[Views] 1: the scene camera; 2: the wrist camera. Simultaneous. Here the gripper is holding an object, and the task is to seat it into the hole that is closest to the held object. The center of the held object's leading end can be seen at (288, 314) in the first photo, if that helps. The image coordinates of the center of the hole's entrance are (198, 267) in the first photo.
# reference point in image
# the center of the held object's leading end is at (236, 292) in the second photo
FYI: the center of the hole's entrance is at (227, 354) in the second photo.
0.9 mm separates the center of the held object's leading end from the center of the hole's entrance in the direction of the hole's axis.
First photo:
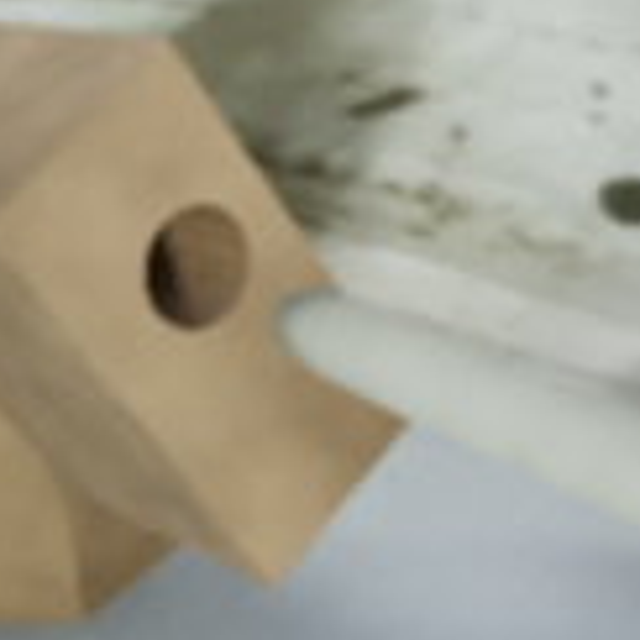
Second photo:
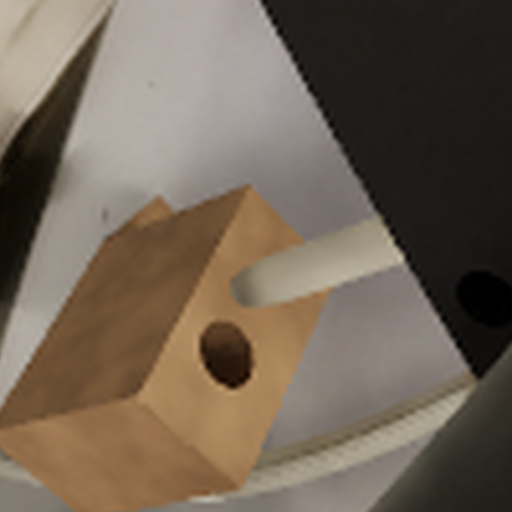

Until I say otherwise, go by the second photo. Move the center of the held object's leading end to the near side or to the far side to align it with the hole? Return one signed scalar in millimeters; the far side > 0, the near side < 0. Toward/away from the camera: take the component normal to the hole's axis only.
-5
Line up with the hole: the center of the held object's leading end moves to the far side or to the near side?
Near side
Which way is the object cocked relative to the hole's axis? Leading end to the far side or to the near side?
Near side
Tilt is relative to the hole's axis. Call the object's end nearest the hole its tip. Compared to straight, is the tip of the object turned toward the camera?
Yes
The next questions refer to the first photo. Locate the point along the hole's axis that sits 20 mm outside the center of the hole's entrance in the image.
(352, 310)
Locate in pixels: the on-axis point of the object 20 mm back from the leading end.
(446, 383)
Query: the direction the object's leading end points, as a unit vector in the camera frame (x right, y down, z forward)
[-0.61, -0.19, 0.77]
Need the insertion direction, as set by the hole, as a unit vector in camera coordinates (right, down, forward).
[-0.61, -0.10, 0.79]
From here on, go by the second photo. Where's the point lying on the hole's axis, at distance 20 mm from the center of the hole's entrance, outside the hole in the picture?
(325, 324)
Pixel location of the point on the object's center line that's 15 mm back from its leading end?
(313, 266)
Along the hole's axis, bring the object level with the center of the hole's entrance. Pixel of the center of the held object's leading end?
(232, 294)
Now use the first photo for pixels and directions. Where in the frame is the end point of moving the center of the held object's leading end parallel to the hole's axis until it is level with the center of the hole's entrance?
(281, 312)
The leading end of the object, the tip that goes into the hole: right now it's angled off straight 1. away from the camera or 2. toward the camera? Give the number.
2
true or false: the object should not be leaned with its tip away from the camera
false
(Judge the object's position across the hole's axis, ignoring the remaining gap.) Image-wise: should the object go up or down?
Up
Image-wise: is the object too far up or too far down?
Too far down
